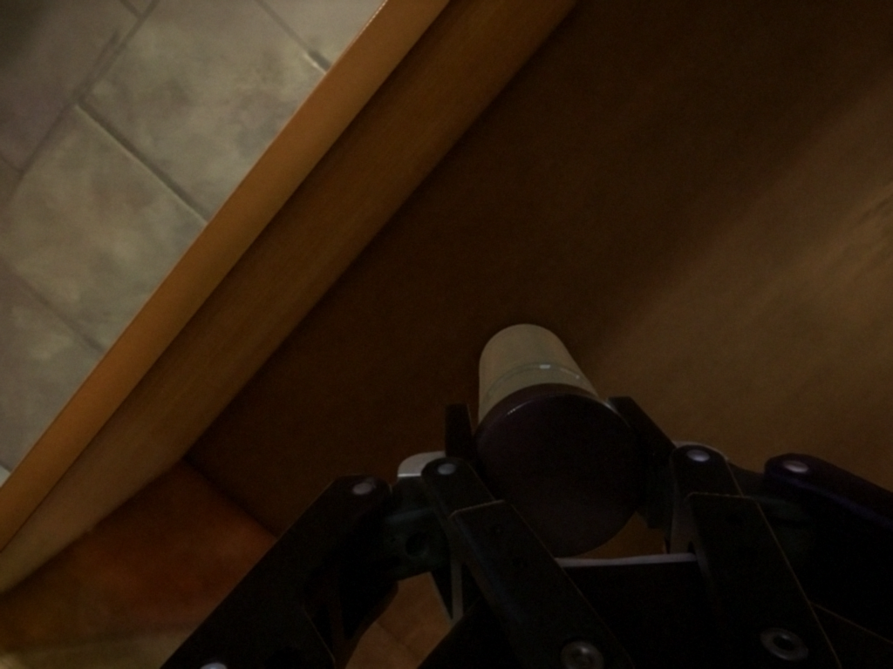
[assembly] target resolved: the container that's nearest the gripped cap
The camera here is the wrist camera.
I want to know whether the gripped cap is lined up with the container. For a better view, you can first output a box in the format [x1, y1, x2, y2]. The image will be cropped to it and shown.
[420, 310, 670, 560]
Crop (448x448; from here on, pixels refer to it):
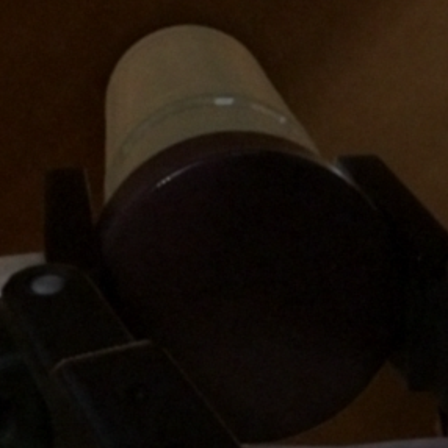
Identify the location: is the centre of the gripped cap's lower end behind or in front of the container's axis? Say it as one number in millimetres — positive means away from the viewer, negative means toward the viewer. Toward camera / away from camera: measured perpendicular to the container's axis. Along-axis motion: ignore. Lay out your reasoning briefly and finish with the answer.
Leading end at (231, 270), container at (223, 226)
Gap along the axis ≈ 22.3 mm
Pushed straight on, it lands at (217, 217)
Its miss has a component of 10.0 px toward the viewer
Scale that way ≈ 5.43 px/mm
Offset = 10.0 / 5.43 = 1.8 mm
=> -1.8
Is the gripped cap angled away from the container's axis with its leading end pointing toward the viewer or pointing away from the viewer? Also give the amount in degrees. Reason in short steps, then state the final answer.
Leading end at (231, 270)
10 mm back along its center line: (245, 297)
If it were straight, that would be at (239, 299)
The difference has a component of 0.9 px toward the viewer
At about 6.58 px/mm, that's 0.9 / 6.58 = 0.1 mm
Its back end leans asin(0.1 / 10) = 1° that way, so its leading end points away from the viewer
=> 1° away
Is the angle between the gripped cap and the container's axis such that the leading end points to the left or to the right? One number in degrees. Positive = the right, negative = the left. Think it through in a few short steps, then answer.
Leading end at (231, 270)
10 mm back along its center line: (245, 297)
If it were straight, that would be at (239, 299)
The difference has a component of 6.6 px to the right
At about 7.1 px/mm, that's 6.6 / 7.1 = 0.9 mm
Its back end leans asin(0.9 / 10) = 5° that way, so its leading end points to the left
=> -5
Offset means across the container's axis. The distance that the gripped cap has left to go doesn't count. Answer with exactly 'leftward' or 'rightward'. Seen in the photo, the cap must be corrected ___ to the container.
rightward
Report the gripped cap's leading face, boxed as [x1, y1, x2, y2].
[86, 129, 376, 405]
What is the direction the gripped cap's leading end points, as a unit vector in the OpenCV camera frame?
[-0.02, -0.15, 0.99]
